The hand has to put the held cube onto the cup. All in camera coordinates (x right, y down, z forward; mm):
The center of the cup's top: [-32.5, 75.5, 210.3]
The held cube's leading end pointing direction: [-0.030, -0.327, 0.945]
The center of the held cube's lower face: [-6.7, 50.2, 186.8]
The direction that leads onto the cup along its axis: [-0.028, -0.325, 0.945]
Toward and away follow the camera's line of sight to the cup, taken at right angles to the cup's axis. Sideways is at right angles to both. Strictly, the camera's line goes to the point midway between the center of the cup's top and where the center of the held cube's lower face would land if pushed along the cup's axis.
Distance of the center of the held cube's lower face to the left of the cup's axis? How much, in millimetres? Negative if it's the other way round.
-21.4

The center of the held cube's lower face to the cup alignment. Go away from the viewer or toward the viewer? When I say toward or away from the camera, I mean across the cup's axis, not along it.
away

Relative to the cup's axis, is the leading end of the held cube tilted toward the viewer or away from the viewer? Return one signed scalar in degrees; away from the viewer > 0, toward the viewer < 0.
-0.1
